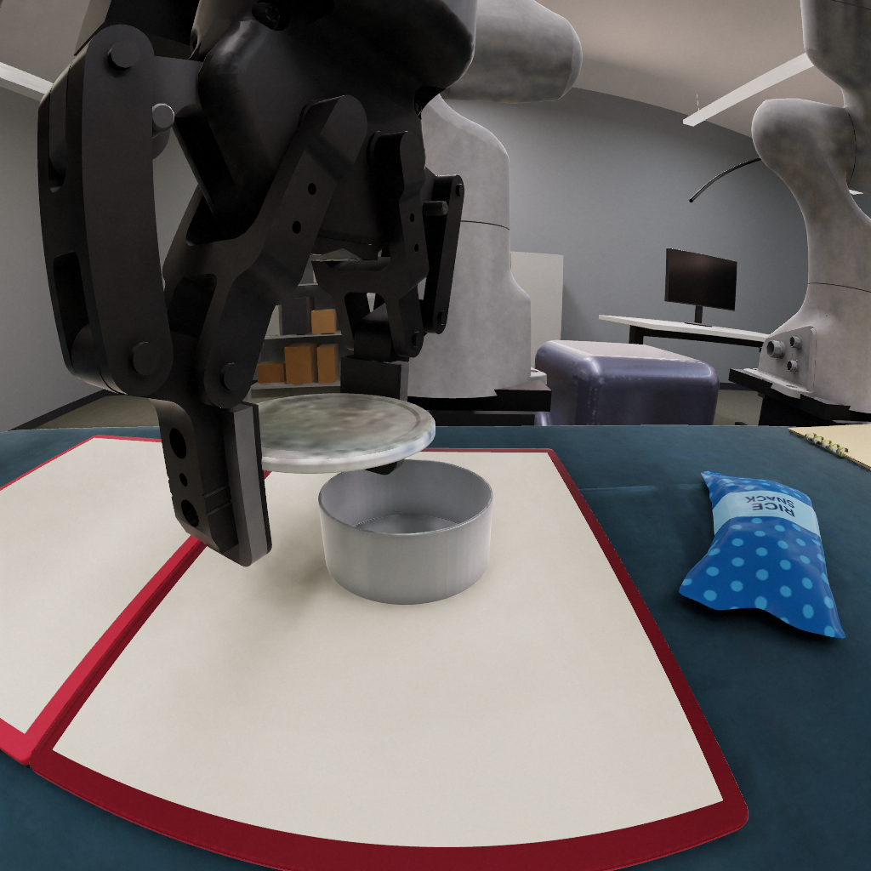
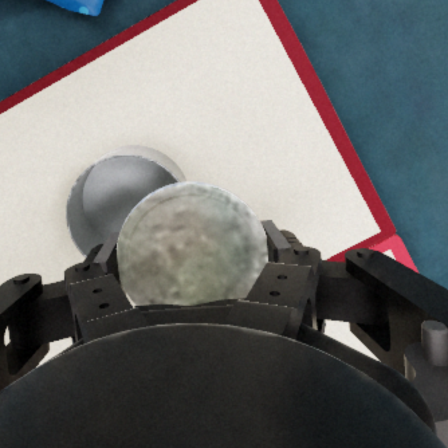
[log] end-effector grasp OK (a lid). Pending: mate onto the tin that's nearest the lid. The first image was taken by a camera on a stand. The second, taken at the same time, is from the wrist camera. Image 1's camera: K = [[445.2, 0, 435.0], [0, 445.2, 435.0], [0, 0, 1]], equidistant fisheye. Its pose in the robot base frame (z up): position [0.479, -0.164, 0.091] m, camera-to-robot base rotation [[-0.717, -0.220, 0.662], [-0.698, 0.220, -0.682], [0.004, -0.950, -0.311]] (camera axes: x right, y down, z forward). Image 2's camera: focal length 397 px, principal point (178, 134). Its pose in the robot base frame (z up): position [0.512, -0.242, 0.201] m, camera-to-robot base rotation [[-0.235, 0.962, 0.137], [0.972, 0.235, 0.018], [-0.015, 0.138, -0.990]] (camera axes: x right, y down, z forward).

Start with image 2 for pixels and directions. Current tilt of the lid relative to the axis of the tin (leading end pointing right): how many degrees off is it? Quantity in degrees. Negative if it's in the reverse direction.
0.7
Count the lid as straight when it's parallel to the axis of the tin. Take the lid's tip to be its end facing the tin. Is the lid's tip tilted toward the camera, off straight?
No.
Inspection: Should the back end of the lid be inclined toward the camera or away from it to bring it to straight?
The back end should be inclined 1.5° away from the camera.
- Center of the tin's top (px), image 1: (405, 489)
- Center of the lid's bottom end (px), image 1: (325, 430)
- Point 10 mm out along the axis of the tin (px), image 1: (404, 461)
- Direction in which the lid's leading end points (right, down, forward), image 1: [-0.03, 0.95, 0.32]
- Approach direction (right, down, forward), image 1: [0.00, 0.95, 0.31]
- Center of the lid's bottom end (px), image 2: (192, 255)
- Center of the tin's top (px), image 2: (128, 216)
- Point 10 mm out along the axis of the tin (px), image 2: (125, 224)
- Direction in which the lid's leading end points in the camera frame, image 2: [0.02, -0.11, 0.99]
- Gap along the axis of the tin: 27 mm
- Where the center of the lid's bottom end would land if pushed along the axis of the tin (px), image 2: (191, 228)
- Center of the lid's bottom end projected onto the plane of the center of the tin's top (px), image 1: (333, 520)
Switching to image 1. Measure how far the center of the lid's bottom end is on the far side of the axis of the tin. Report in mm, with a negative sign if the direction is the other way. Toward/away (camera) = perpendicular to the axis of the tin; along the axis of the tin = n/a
-18
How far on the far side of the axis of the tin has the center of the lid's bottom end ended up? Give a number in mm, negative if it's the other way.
-18
